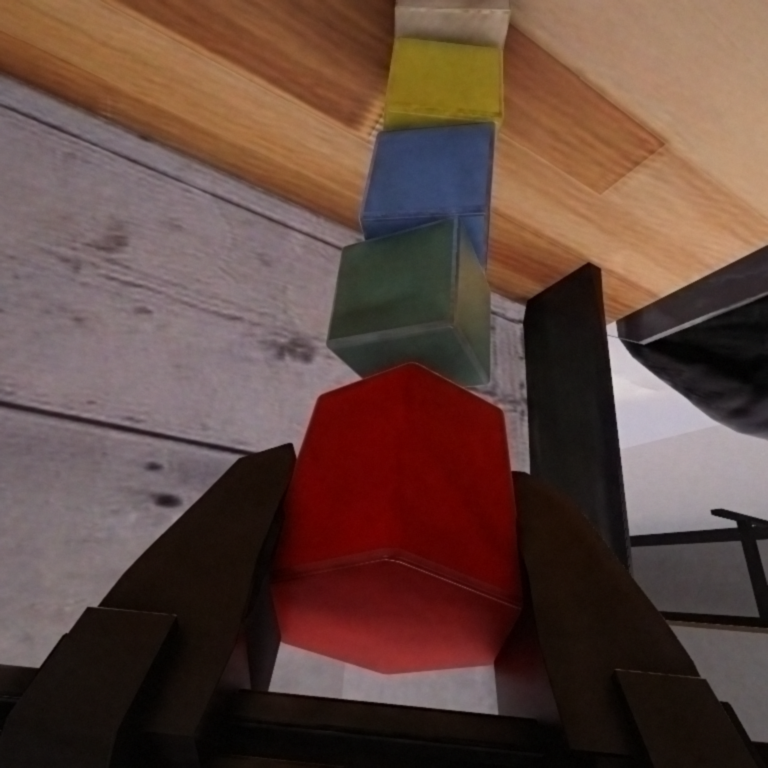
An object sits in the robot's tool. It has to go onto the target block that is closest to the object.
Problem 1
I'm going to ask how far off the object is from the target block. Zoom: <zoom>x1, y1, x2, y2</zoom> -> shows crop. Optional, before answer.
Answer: <zoom>170, 260, 610, 700</zoom>
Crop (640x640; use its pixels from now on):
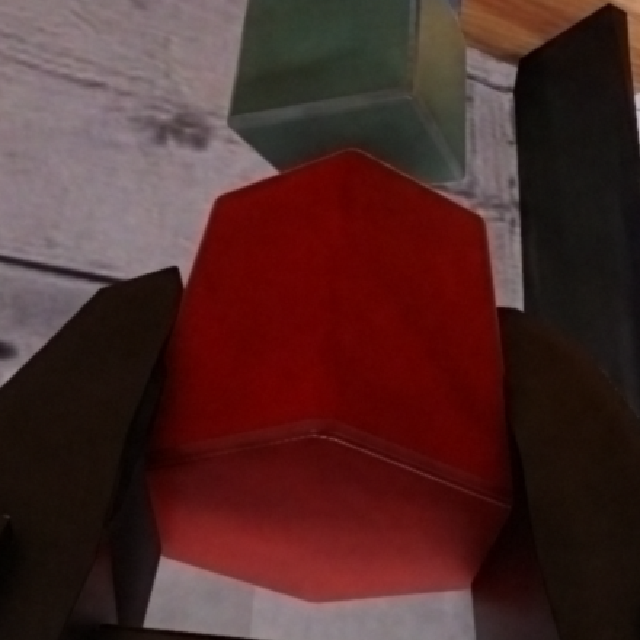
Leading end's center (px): (345, 258)
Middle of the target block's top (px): (351, 158)
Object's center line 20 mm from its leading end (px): (338, 374)
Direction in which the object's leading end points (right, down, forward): [0.08, -0.65, 0.76]
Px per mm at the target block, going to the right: 6.4
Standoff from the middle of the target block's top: 15.9 mm
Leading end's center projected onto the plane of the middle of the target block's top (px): (350, 162)
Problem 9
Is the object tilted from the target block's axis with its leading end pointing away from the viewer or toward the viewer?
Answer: Away
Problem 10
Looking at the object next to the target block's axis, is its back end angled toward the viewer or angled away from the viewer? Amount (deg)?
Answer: 24 degrees toward
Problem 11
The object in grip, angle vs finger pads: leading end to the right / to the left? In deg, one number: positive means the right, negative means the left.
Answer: +1
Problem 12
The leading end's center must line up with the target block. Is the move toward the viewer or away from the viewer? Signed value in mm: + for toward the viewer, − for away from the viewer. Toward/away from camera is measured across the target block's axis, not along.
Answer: +1.7
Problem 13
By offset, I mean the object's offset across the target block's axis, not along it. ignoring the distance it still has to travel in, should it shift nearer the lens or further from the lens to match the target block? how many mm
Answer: nearer the lens, 1.7 mm
